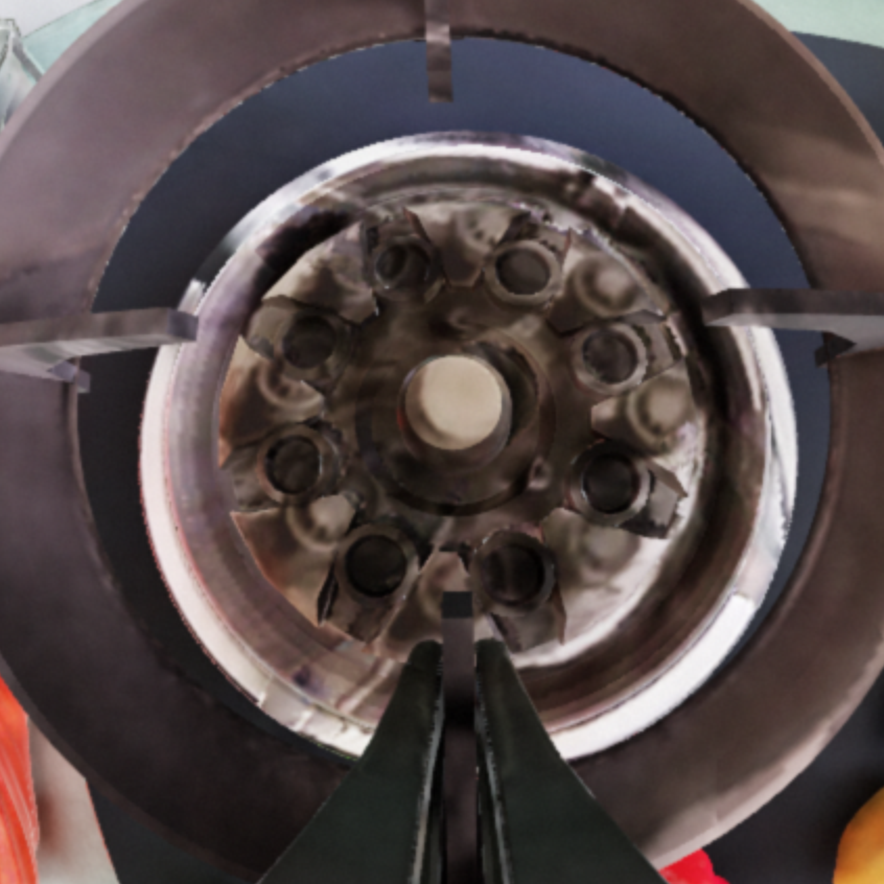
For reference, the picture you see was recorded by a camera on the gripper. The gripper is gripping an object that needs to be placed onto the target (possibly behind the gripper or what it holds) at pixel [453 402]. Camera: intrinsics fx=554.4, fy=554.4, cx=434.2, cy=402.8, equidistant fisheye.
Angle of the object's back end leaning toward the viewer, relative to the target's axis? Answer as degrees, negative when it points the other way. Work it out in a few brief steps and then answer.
If it were straight, the object would be seen about 18° from end-on
It's seen about 13° from end-on
Its back end leans 18 - 13 = 5° toward the viewer, so its lower end points away from the viewer
So: 5
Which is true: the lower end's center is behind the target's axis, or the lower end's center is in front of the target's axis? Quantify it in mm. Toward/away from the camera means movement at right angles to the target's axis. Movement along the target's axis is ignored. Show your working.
Lower end at (451, 367), target at (453, 402)
Gap along the axis ≈ 15.7 mm
Pushed straight on, it lands at (453, 386)
Its miss has a component of 15.8 px away from the viewer
Scale that way ≈ 3.58 px/mm
Offset = 15.8 / 3.58 = 4.4 mm
So: Behind, 4.4 mm
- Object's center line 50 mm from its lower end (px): (448, 298)
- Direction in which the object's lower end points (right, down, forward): [0.04, 0.15, 0.99]
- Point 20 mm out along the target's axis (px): (450, 380)
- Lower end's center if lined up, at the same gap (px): (451, 385)
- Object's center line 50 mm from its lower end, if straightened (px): (441, 269)
